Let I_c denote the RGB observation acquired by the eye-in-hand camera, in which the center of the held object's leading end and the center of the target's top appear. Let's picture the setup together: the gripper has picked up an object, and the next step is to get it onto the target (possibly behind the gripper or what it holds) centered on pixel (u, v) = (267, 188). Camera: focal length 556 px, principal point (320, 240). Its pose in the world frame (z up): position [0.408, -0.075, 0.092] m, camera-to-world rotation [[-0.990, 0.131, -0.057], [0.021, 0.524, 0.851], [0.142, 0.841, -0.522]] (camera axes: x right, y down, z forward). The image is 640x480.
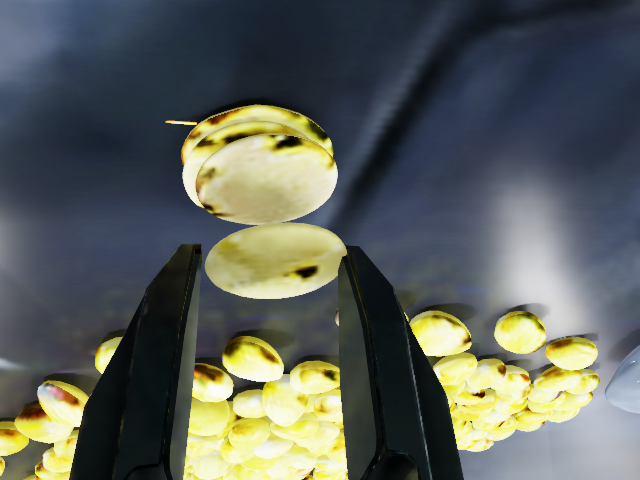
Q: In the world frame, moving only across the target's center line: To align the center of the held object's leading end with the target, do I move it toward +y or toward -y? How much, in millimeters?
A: -y, 7 mm
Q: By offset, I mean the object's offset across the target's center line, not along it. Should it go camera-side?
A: Yes.
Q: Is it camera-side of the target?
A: No.
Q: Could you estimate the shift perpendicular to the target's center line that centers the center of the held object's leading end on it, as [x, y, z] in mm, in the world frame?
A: [0.0, -7.3, 0.0]
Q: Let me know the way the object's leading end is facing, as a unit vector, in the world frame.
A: [-0.01, -0.01, -1.00]
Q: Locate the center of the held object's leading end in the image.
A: (276, 256)
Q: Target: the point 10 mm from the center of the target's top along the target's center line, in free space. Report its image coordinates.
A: (271, 223)
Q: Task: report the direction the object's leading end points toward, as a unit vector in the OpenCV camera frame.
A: [-0.13, -0.85, 0.51]
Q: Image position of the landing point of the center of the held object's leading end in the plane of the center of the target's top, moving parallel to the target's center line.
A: (270, 206)
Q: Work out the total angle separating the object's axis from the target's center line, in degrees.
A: 1°
